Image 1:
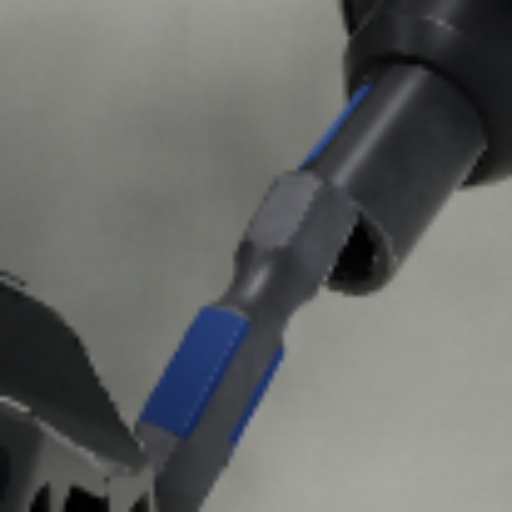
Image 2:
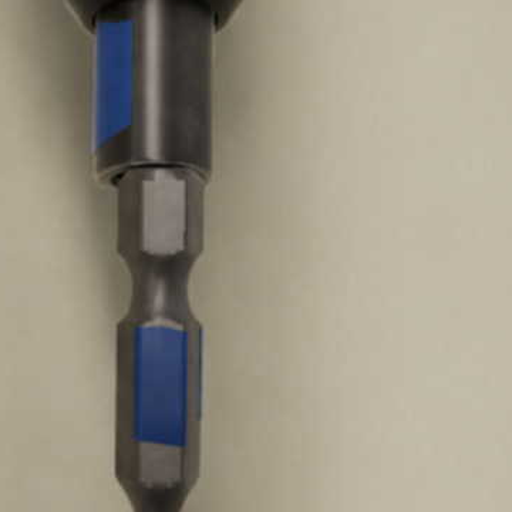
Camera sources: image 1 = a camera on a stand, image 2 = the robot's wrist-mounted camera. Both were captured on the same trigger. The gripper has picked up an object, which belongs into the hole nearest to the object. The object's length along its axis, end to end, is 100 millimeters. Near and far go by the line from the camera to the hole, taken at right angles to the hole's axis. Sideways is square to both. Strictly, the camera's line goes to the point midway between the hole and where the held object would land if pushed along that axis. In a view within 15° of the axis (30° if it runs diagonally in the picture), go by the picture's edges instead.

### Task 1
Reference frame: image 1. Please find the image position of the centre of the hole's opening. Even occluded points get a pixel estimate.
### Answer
[332, 243]

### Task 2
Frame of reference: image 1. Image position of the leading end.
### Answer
[319, 195]

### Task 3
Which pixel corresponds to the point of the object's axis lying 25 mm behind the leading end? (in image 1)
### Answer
[156, 489]

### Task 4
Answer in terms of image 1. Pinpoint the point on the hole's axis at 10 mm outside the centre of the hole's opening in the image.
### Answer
[264, 335]

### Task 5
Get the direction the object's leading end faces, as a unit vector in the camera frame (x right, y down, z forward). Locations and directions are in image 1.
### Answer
[0.39, -0.75, 0.53]

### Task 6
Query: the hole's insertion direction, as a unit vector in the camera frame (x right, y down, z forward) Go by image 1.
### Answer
[0.43, -0.62, 0.65]

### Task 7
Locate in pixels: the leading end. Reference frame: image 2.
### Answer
[160, 170]

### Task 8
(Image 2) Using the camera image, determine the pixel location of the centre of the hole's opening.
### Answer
[153, 180]

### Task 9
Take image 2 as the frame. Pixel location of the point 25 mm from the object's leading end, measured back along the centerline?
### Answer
[157, 471]

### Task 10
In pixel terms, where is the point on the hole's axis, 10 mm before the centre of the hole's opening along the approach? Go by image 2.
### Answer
[152, 294]

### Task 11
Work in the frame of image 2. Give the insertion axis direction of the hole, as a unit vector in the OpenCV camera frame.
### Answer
[0.02, -0.99, 0.10]

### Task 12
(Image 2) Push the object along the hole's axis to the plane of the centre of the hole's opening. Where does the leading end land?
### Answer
[161, 164]

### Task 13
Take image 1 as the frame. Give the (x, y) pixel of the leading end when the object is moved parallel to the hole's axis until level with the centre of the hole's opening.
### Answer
[322, 191]

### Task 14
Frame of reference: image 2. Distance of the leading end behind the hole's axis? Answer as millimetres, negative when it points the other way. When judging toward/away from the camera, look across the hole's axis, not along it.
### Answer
-4.8

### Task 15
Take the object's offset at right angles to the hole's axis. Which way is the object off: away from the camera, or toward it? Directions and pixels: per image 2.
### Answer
toward

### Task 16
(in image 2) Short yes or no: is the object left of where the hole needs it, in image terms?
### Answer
No

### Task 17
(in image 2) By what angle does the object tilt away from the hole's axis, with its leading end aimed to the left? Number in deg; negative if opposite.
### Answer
0

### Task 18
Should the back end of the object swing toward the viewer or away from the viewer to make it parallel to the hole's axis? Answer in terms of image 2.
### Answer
toward

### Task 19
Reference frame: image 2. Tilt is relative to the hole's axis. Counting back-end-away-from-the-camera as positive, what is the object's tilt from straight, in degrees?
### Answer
11 degrees
